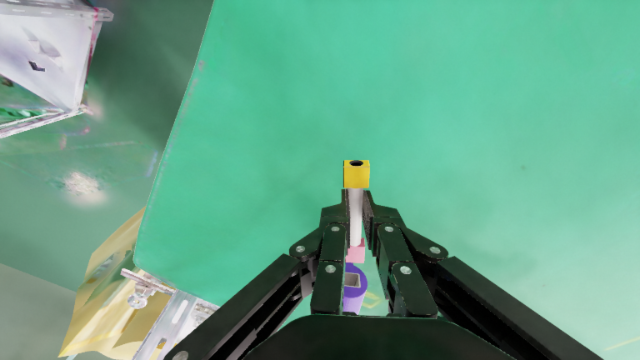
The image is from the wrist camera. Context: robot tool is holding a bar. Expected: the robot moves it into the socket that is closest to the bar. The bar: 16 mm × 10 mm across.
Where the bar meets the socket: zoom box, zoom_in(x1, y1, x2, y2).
zoom_in(300, 200, 410, 310)
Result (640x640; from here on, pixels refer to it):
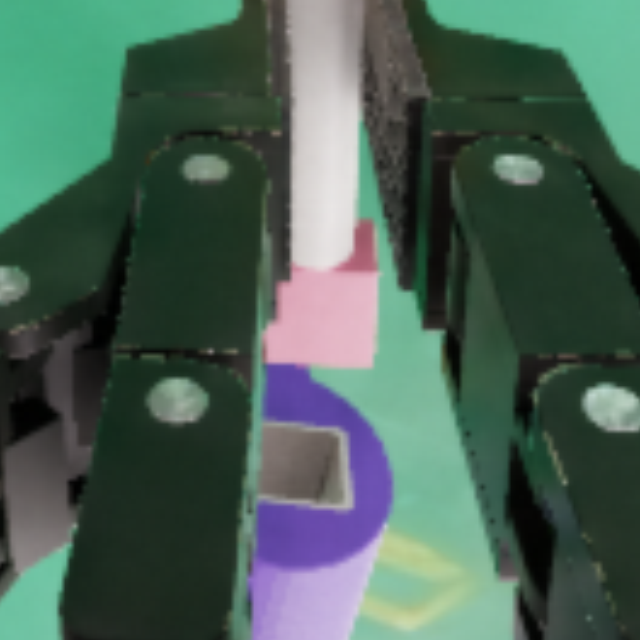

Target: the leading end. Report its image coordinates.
(311, 338)

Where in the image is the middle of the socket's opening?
(280, 461)

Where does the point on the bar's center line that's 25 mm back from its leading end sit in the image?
(315, 200)

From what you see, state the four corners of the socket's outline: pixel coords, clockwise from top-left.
(219, 419), (338, 433), (345, 505), (219, 490)

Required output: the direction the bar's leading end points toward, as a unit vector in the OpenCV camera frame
[0.05, 0.87, 0.49]

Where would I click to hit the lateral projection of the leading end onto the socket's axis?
(314, 326)

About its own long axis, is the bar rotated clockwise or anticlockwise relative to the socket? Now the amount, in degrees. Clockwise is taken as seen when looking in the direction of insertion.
3 degrees clockwise

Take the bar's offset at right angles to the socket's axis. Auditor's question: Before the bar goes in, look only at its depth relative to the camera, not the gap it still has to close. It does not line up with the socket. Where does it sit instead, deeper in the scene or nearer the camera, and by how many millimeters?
Nearer the camera, 2.3 mm

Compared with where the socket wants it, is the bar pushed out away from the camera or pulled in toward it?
Pulled in

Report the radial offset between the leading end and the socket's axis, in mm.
2.3
